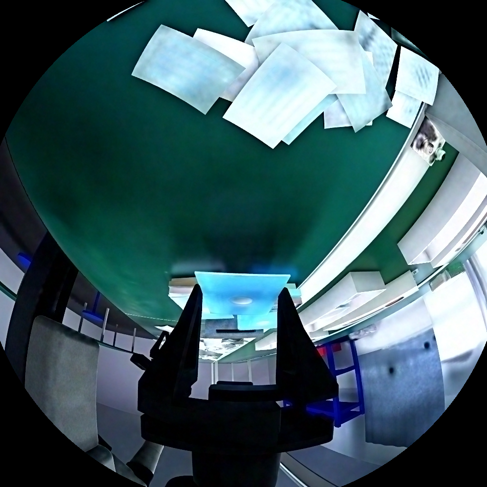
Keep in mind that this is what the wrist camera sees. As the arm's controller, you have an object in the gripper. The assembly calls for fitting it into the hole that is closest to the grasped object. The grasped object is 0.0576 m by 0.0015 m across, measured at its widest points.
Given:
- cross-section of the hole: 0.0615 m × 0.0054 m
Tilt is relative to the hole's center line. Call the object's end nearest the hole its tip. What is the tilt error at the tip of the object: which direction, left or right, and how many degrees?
Right, 2°
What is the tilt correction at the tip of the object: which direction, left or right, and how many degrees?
Left, 2°
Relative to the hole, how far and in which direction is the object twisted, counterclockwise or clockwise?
It's twisted 4° clockwise.
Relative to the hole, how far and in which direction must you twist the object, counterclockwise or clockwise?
Twist it 4° counterclockwise.
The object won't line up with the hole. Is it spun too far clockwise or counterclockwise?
It's spun 4° too far clockwise.
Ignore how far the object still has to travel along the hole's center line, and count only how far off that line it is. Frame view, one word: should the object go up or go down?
up
